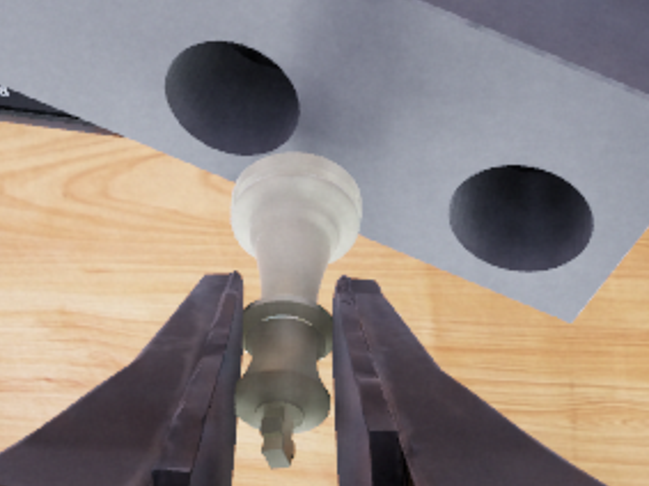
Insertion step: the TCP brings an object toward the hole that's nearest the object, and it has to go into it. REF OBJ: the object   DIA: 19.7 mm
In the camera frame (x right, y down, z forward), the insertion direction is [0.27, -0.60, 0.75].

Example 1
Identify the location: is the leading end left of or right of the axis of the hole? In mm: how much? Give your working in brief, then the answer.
Leading end at (296, 199), hole at (231, 100)
Gap along the axis ≈ 17.4 mm
Pushed straight in, it lands at (322, 130)
Its miss has a component of 96.2 px right
Scale that way ≈ 6.06 px/mm
Offset = 96.2 / 6.06 = 15.9 mm
So: Right, 15.9 mm
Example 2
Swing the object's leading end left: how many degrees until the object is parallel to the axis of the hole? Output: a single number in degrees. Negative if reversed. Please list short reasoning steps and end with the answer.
Leading end at (296, 199)
30 mm back along its center line: (284, 355)
If it were straight, that would be at (240, 347)
The difference has a component of 42.9 px right
At about 7.61 px/mm, that's 42.9 / 7.61 = 5.6 mm
Its rear end leans asin(5.6 / 30) = 11° that way, so its leading end points left
So: -11
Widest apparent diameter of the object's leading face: 129 px
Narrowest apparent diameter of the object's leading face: 94 px
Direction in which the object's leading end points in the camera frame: [0.08, -0.63, 0.77]
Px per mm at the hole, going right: 6.0
